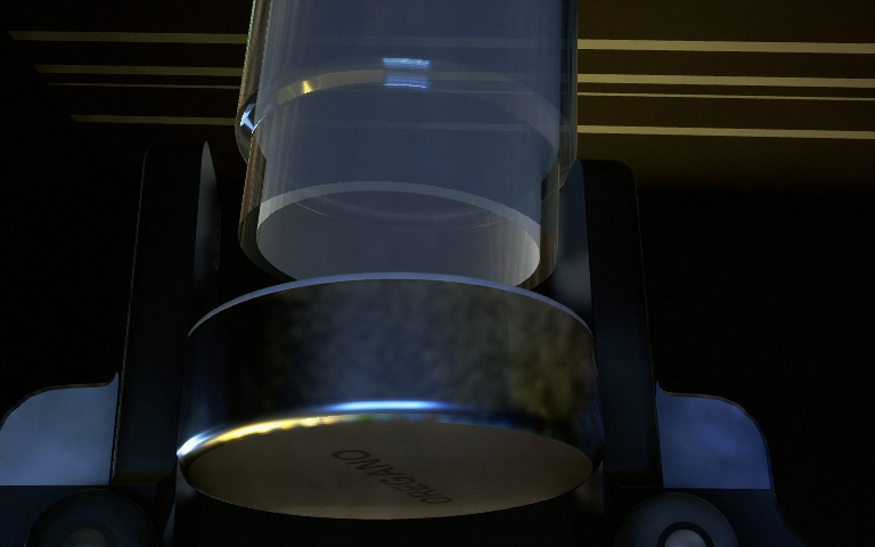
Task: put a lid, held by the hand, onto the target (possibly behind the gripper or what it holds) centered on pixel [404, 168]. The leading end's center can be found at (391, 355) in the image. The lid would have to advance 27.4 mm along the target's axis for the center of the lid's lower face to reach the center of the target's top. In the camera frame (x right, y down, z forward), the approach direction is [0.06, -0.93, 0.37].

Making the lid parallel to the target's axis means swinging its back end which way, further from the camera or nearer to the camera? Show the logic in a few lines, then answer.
If it were straight, the lid would be seen about 73° from end-on
It's seen about 70° from end-on
Its back end leans 73 - 70 = 3° nearer to the camera, so its leading end points further from the camera
Final answer: Further
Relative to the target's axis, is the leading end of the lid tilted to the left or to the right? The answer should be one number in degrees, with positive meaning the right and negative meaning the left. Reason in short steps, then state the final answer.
Leading end at (391, 355)
10 mm back along its center line: (392, 444)
If it were straight, that would be at (384, 445)
The difference has a component of 7.4 px to the right
At about 9.44 px/mm, that's 7.4 / 9.44 = 0.8 mm
Its back end leans asin(0.8 / 10) = 5° that way, so its leading end points to the left
Final answer: -5
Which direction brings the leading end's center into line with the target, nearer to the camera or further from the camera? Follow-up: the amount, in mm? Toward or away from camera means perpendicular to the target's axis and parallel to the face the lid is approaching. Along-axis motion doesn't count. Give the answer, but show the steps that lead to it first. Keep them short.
Leading end at (391, 355), target at (404, 168)
Gap along the axis ≈ 27.4 mm
Pushed straight on, it lands at (408, 136)
Its miss has a component of 31.8 px nearer to the camera
Scale that way ≈ 3.89 px/mm
Offset = 31.8 / 3.89 = 8.2 mm
Final answer: 8.2 mm further
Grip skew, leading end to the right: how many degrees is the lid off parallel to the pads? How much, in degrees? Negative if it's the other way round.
-1
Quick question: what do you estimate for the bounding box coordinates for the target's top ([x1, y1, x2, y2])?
[240, 76, 572, 236]
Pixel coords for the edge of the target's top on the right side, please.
(569, 181)
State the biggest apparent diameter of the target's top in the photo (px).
333
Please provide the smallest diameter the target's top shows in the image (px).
155
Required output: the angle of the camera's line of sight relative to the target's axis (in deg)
62
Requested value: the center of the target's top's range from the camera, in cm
13.0 cm
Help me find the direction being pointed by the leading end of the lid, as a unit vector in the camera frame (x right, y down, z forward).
[-0.03, -0.91, 0.42]
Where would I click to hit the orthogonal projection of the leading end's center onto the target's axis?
(388, 375)
